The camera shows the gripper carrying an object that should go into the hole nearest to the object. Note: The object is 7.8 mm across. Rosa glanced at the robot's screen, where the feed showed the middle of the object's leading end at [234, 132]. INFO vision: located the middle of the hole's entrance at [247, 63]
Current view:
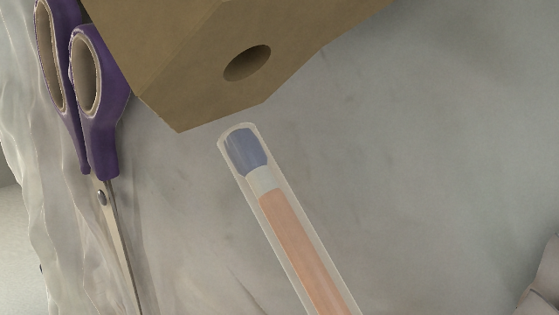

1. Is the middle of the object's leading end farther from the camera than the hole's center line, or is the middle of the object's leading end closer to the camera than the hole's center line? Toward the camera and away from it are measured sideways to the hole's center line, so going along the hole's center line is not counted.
Farther
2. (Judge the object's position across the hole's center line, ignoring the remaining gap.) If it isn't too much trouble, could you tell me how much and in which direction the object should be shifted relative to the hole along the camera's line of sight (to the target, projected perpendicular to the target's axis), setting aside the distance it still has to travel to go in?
4 mm toward the camera
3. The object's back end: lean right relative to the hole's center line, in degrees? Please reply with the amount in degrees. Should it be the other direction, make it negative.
-3
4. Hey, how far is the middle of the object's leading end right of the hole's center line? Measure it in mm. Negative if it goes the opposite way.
-9
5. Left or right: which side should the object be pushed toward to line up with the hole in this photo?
right
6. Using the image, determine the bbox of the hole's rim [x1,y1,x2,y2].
[223, 44, 271, 81]
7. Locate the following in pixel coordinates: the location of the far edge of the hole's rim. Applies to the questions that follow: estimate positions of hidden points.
[252, 74]
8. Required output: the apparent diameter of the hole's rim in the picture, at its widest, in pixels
56 px
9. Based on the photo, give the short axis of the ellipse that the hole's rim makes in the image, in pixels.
24 px
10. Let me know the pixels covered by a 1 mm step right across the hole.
5.6
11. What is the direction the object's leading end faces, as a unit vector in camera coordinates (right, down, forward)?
[-0.48, -0.84, 0.26]
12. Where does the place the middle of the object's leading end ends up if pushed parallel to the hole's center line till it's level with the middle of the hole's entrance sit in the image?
[212, 96]
